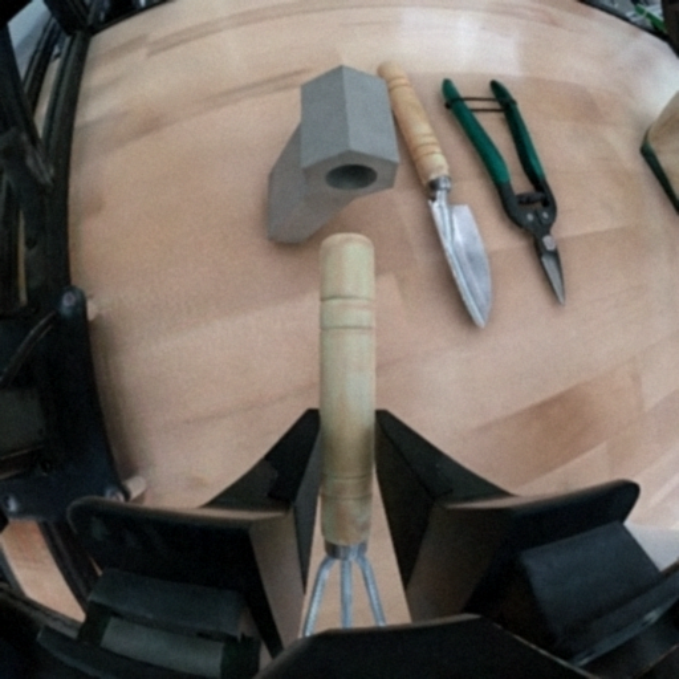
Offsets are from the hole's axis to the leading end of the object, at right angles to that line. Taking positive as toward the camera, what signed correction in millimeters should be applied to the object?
-2.4 mm
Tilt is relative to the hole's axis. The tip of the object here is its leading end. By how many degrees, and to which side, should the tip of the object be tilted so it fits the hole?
3.4° to the left
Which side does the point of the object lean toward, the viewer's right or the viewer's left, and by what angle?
The viewer's right, 3.4°
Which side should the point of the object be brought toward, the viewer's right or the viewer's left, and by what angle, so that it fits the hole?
The viewer's left, 3.4°
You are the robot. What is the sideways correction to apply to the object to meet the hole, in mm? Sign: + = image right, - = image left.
+2.9 mm
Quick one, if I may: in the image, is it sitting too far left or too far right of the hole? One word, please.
left
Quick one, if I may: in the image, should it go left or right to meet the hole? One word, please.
right
